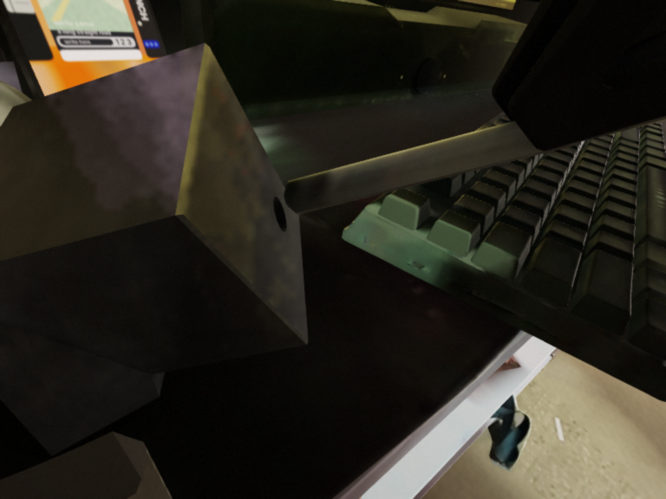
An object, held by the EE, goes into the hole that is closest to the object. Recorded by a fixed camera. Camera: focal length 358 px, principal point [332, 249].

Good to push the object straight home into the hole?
Not yet. Move the object 3.4 mm toward the bottom of the picture and 1.5 mm away from the viewer. Then guide it straight in.

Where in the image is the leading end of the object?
[286, 199]

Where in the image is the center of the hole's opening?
[280, 214]

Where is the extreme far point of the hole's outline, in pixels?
[284, 213]

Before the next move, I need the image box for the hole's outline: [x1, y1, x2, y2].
[273, 196, 286, 231]

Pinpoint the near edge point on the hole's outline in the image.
[275, 215]

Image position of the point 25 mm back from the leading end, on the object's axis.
[379, 175]

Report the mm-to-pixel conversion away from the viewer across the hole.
1.0

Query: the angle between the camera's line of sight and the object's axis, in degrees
76

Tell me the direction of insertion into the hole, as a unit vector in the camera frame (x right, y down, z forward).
[-0.96, 0.22, 0.14]

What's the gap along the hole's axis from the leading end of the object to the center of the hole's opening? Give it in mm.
3.1 mm

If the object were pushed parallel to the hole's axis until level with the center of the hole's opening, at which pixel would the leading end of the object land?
[275, 202]

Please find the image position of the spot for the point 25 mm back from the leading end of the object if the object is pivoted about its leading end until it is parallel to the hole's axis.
[379, 175]
